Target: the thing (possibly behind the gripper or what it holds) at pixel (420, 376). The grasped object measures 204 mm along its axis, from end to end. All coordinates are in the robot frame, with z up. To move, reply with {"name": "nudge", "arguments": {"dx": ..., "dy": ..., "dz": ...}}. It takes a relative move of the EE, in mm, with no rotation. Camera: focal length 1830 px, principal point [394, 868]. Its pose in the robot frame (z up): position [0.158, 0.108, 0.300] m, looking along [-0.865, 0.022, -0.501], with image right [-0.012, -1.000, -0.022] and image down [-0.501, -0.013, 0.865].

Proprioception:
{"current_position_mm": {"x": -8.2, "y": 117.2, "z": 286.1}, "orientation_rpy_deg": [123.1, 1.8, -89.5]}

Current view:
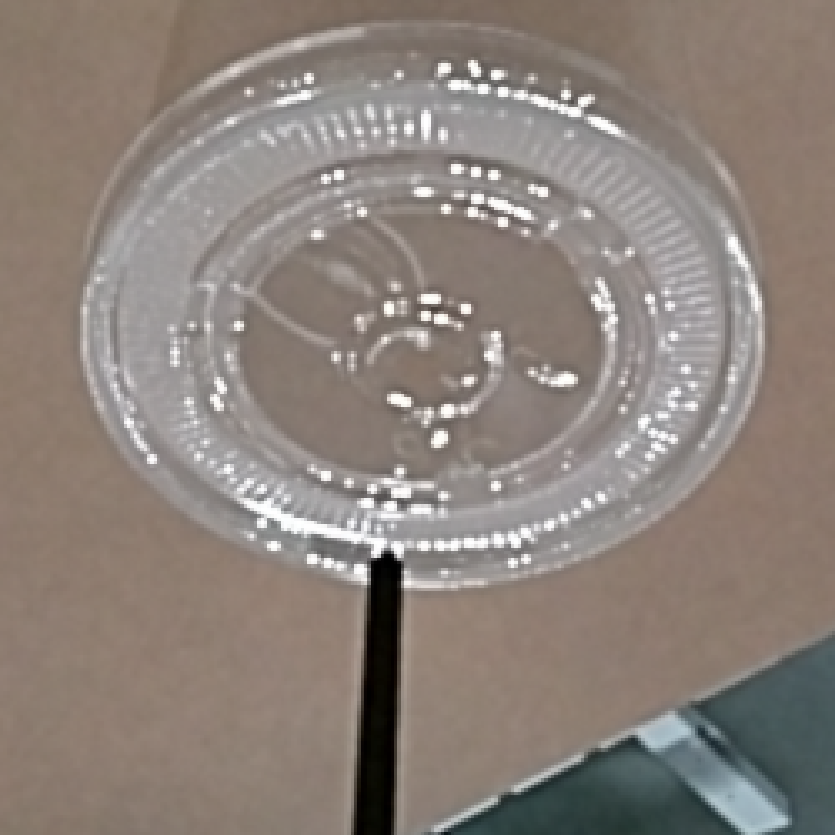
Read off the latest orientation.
[123.1, 1.8, -89.5]
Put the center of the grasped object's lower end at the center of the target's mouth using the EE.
{"name": "nudge", "arguments": {"dx": 28.2, "dy": -5.2, "dz": -13.3}}
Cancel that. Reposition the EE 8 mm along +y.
{"name": "nudge", "arguments": {"dx": 0.0, "dy": 8.0, "dz": 0.0}}
